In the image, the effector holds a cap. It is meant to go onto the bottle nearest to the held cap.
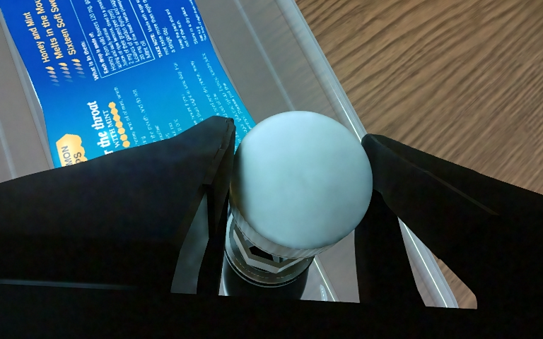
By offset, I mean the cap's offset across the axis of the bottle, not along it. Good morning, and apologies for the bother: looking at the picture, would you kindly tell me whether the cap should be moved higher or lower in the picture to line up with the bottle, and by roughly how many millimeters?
Lower, by 1 mm
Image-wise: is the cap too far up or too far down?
Too far up
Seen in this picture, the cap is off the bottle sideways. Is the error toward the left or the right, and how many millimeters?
Toward the right, 1 mm
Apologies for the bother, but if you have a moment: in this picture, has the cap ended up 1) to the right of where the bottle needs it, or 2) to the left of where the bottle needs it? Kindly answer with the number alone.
1
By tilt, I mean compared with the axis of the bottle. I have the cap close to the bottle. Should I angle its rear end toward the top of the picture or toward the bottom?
Top
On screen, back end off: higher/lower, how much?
Lower, 3°
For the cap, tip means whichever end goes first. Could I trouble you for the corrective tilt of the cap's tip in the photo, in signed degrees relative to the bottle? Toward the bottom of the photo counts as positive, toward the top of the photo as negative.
+3°
